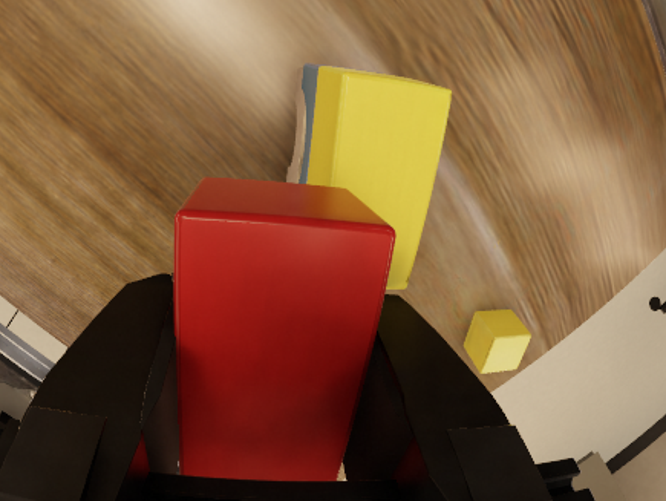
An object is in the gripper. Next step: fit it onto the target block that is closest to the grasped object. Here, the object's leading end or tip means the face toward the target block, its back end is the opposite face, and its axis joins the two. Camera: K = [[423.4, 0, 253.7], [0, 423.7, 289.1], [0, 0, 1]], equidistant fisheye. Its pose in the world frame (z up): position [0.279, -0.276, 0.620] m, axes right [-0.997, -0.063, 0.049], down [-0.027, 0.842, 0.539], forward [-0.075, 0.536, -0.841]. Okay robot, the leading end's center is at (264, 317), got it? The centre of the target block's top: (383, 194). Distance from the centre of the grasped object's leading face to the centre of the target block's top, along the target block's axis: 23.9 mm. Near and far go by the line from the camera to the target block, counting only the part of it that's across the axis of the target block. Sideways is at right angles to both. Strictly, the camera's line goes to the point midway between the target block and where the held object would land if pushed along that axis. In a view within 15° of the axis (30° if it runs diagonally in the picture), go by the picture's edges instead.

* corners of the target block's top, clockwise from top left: (343, 70), (455, 90), (408, 292), (313, 290)
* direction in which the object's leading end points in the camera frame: [-0.01, -0.40, 0.92]
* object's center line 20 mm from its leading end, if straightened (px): (271, 380)
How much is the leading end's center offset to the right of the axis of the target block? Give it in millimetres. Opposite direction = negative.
-38.5
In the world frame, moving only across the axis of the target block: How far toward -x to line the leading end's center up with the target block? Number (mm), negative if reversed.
31.4
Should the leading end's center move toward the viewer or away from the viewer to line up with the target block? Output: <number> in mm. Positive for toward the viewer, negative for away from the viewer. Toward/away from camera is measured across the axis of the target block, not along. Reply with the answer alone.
4.4
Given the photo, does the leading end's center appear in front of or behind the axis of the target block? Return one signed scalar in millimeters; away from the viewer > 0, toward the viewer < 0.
4.4
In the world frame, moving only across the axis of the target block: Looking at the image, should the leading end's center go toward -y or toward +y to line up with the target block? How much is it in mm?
22.7 mm -y
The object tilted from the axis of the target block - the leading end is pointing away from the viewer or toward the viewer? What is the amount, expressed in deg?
9° away
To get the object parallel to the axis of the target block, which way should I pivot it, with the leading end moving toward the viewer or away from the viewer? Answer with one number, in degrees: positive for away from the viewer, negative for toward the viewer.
-9
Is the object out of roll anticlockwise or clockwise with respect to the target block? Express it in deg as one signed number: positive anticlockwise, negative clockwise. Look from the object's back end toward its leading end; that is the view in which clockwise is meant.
-1
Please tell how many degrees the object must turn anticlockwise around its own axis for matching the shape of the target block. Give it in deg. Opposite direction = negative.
1
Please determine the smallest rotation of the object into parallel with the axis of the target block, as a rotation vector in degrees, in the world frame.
[-9, -3, 0]
